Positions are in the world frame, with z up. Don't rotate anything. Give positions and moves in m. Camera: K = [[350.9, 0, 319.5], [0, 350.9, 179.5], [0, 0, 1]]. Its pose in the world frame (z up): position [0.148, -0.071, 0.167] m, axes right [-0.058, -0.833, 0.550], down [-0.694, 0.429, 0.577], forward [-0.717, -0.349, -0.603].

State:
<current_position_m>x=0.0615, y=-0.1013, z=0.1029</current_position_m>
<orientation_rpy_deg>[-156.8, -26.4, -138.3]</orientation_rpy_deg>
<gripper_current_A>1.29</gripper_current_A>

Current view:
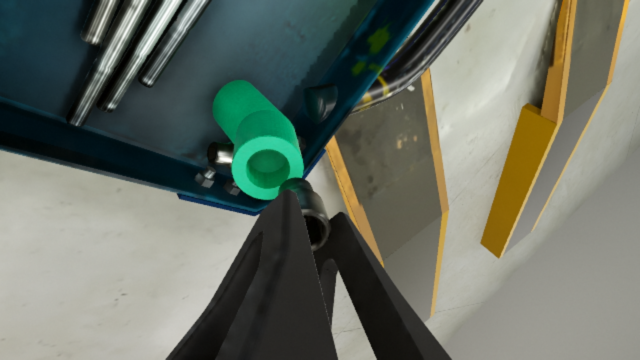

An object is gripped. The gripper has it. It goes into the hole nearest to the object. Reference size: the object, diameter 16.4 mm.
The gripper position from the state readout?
x=0.0615, y=-0.1013, z=0.1029
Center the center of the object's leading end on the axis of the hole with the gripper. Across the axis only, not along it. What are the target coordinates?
x=0.0625, y=-0.0930, z=0.0990
